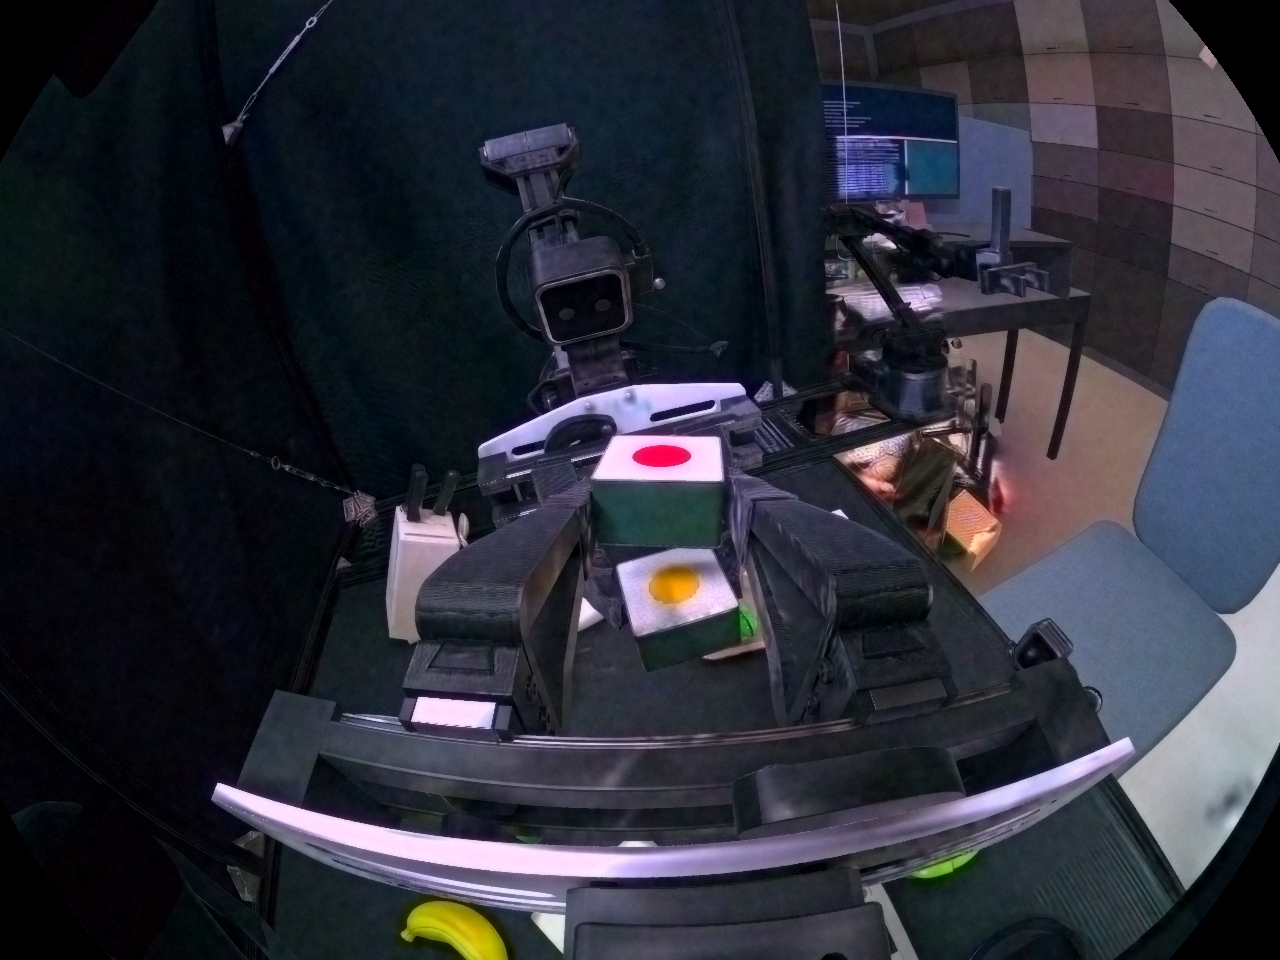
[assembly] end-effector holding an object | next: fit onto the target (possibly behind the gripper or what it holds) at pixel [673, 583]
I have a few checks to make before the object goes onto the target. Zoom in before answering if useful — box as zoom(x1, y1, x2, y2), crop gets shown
zoom(510, 350, 850, 690)
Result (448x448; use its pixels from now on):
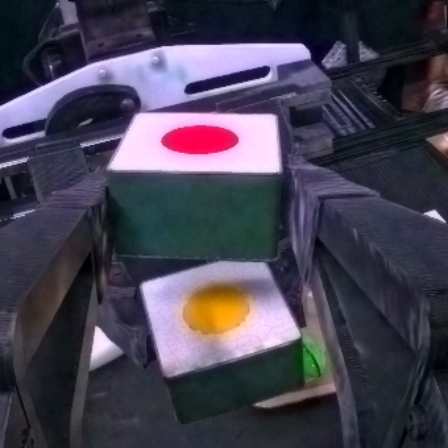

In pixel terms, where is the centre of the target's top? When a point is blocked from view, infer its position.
[215, 308]

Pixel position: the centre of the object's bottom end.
[201, 221]

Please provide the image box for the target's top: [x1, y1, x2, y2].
[136, 246, 306, 380]

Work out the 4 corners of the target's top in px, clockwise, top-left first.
[136, 280], [260, 246], [306, 338], [161, 380]

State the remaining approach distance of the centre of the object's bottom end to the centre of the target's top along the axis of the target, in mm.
27.7 mm

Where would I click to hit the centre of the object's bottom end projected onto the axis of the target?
[201, 230]

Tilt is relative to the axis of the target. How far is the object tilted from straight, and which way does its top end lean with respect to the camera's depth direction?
10 degrees, top end away from the camera

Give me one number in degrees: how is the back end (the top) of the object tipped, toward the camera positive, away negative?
-10°

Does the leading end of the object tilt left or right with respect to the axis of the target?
Left

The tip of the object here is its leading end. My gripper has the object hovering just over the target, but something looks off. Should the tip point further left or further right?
Further right.

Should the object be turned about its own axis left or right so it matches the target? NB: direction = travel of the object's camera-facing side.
Right

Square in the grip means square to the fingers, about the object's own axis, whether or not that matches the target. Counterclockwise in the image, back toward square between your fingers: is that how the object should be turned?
Yes

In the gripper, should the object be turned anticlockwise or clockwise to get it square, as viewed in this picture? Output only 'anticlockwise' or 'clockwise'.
anticlockwise

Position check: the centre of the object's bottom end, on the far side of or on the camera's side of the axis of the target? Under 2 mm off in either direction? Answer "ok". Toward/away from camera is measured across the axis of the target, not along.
Far side

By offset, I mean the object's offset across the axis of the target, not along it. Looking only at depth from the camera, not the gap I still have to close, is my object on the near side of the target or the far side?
It's on the far side.
